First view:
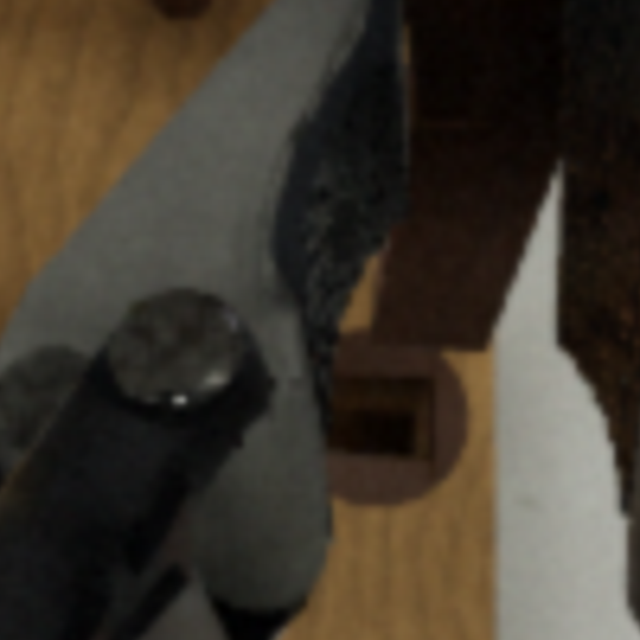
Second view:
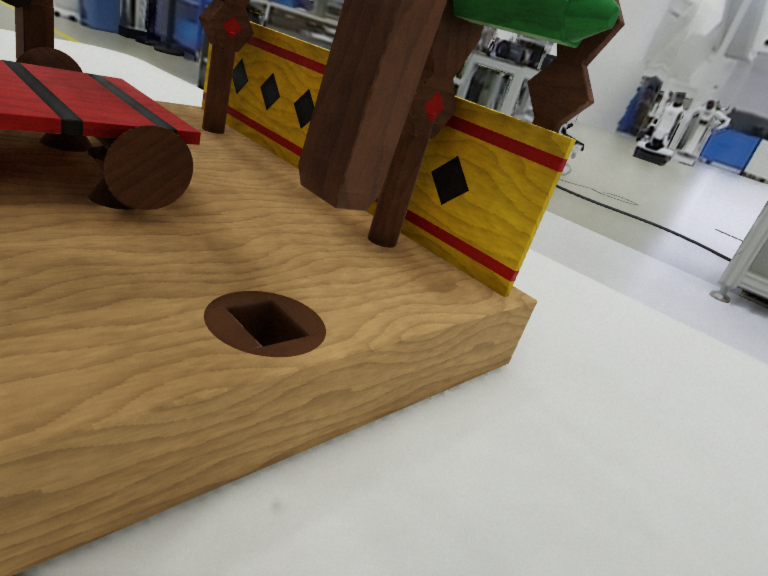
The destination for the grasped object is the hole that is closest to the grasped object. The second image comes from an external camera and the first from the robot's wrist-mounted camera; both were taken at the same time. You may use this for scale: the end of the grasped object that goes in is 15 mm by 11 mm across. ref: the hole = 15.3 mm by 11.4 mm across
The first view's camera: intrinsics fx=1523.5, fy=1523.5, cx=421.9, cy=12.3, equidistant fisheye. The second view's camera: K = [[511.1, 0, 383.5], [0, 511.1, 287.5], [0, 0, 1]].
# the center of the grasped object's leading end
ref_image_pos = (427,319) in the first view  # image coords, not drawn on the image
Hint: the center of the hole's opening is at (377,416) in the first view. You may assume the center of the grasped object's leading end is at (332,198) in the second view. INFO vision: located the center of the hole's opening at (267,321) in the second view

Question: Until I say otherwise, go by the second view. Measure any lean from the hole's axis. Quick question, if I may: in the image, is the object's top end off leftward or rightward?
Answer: It is off 4° rightward.
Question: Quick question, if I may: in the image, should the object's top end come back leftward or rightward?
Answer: It should come back 4° leftward.
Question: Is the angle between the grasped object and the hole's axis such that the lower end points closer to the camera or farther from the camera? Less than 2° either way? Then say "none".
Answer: closer
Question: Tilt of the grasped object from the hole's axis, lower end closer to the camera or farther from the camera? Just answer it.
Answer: closer
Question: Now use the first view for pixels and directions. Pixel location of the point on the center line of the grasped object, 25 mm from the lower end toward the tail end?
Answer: (447,245)
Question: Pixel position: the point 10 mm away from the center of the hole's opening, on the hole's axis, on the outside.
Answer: (381,402)
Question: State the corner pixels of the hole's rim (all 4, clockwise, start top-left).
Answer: (325,375), (430,379), (429,456), (322,453)
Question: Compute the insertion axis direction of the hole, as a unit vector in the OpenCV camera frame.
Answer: [-0.09, 0.45, 0.89]
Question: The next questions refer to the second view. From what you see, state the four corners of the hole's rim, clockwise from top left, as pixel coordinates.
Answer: (227,307), (271,300), (307,334), (262,344)
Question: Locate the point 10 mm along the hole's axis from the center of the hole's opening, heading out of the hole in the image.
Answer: (275,283)
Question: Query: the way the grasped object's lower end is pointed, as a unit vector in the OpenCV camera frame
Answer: [-0.33, 0.87, 0.36]
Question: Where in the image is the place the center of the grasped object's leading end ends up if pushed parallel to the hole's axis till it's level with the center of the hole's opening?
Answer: (301,326)
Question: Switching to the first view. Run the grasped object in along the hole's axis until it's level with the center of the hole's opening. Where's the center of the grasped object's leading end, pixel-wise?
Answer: (408,375)
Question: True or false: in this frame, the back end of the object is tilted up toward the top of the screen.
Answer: True
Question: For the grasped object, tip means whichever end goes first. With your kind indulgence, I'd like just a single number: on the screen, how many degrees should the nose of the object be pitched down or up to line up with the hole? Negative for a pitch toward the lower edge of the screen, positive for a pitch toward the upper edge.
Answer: +5°
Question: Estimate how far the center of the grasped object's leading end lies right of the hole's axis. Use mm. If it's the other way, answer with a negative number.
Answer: 5
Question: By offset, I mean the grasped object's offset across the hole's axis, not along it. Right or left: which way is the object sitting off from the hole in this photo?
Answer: right
